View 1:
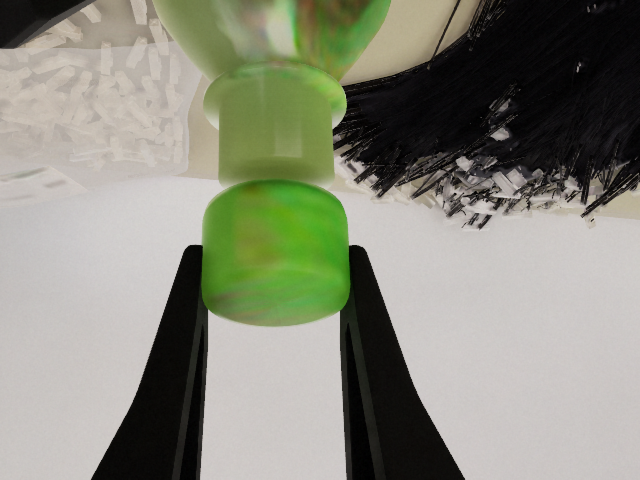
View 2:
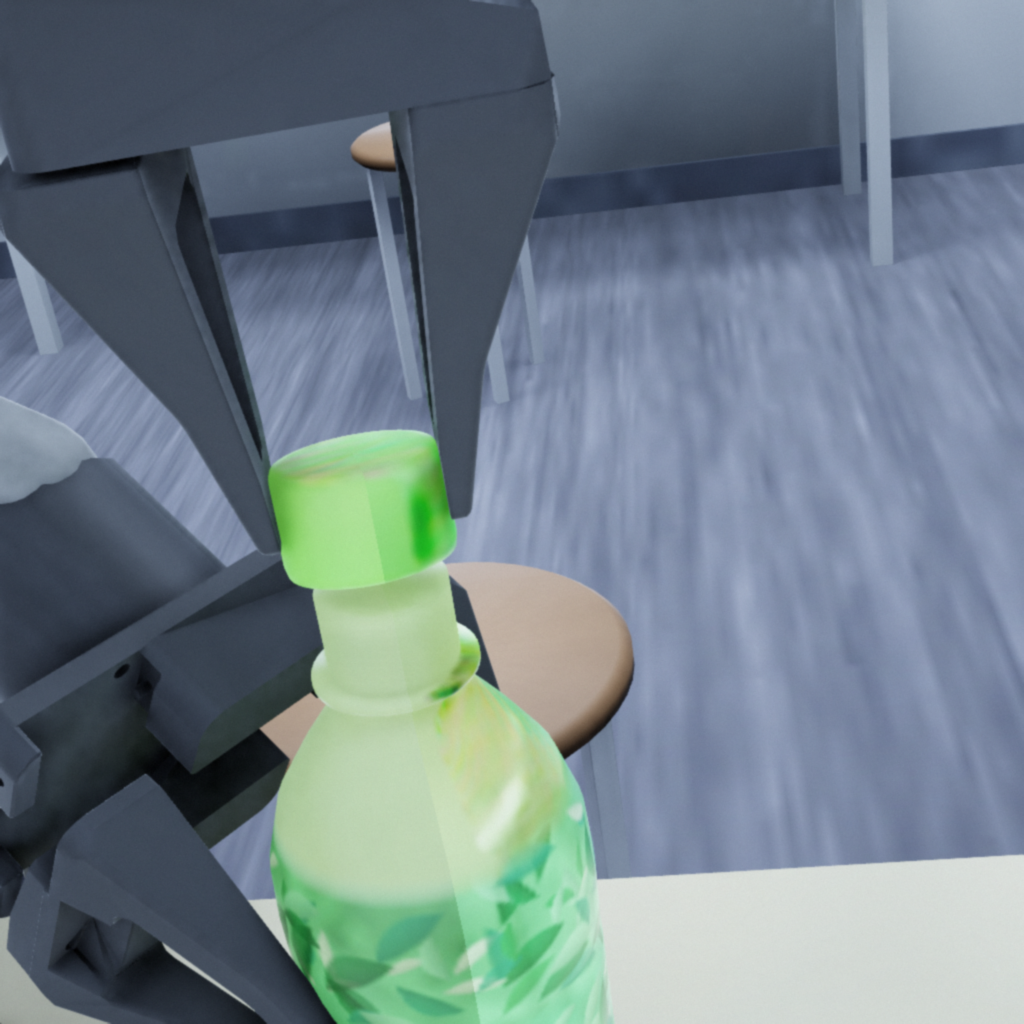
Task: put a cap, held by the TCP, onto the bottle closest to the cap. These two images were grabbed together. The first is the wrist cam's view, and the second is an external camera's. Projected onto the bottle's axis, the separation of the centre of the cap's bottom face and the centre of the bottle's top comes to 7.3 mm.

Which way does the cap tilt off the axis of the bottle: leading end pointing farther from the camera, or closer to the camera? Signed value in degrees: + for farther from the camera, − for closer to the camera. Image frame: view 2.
-9.8

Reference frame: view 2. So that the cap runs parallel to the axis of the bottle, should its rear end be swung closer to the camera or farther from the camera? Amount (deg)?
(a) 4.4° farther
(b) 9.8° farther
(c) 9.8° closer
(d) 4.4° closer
c

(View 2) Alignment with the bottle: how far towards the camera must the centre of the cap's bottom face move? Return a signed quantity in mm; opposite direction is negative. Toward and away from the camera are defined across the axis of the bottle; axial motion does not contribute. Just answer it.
-4
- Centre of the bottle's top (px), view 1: (276, 180)
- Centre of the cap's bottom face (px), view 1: (275, 219)
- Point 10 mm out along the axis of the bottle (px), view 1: (277, 224)
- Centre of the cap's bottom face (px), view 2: (372, 557)
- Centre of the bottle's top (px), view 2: (380, 582)
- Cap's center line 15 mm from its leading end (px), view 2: (355, 474)
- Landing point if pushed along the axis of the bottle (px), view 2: (379, 593)
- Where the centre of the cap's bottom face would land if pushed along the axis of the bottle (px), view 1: (275, 187)
